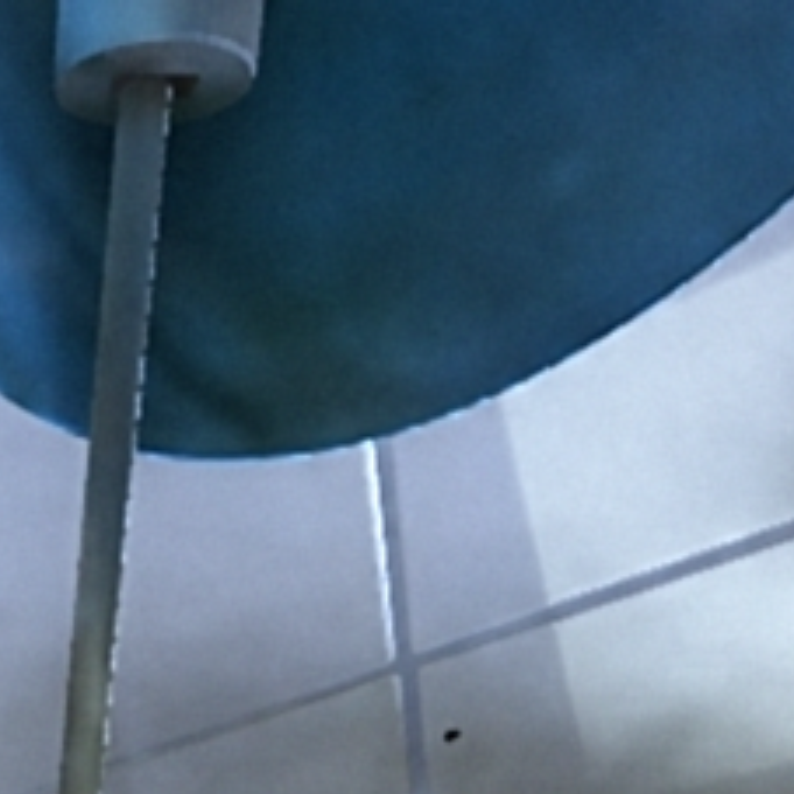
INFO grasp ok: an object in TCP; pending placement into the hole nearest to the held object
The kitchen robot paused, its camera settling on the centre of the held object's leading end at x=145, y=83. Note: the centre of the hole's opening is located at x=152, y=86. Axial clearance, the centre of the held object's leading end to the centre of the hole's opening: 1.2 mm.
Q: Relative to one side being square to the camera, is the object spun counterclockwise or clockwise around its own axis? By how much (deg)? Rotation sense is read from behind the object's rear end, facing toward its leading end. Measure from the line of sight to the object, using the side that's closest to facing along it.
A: Unclear from this view: probably between 2.0 degrees counterclockwise and 35.0 degrees counterclockwise. A closer look or another angle would help.
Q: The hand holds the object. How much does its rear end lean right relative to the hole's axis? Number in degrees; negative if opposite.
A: -0.3
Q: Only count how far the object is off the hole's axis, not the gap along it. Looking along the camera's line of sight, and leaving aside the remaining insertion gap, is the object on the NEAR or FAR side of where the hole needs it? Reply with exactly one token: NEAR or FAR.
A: NEAR
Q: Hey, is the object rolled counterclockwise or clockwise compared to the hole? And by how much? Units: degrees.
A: Unclear from this view: somewhere between 13.0 degrees counterclockwise and 45.0 degrees counterclockwise. I'd look again from closer, or from another side.
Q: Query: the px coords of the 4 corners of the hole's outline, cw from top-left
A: x=115, y=72, x=202, y=74, x=188, y=99, x=104, y=97
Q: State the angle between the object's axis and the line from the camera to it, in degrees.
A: 68.8 degrees
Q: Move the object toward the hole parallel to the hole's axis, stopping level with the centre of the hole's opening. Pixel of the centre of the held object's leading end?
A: x=146, y=67
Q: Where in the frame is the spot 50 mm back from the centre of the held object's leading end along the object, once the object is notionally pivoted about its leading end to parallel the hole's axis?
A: x=96, y=654
